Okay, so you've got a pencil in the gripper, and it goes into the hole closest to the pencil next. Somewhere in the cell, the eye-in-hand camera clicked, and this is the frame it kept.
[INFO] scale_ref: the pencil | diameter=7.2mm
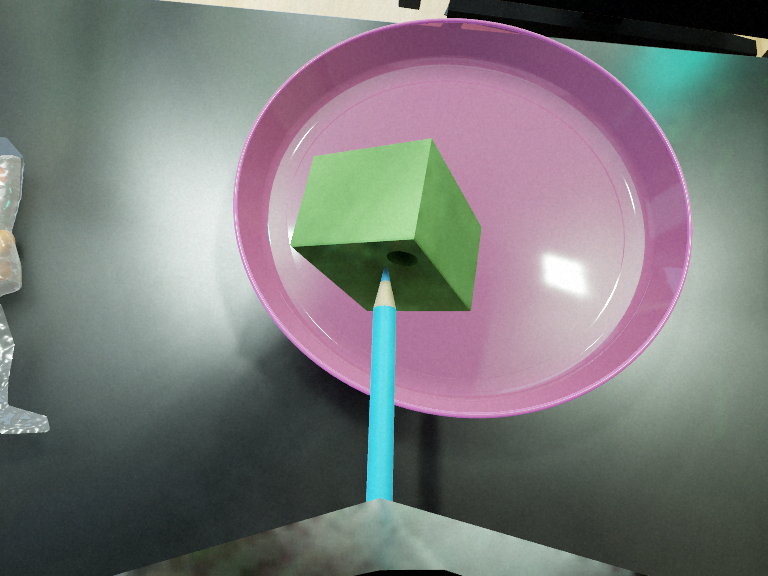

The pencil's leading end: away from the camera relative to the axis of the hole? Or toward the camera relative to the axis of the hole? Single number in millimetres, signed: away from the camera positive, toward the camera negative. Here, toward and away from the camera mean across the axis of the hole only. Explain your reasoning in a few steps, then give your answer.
Leading end at (385, 267), hole at (402, 258)
Gap along the axis ≈ 2.1 mm
Pushed straight in, it lands at (387, 262)
Its miss has a component of 6.1 px away from the camera
Scale that way ≈ 1.32 px/mm
Offset = 6.1 / 1.32 = 4.6 mm
Final answer: 4.6
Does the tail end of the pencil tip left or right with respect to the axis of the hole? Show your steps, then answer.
Leading end at (385, 267)
50 mm back along its center line: (381, 424)
If it were straight, that would be at (355, 422)
The difference has a component of 25.8 px right
At about 3.46 px/mm, that's 25.8 / 3.46 = 7.5 mm
Its tail end leans asin(7.5 / 50) = 9° that way, so its leading end points left
Final answer: Right
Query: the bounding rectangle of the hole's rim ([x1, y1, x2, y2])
[386, 251, 418, 265]
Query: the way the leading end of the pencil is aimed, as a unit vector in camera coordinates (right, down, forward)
[0.03, -0.92, 0.40]
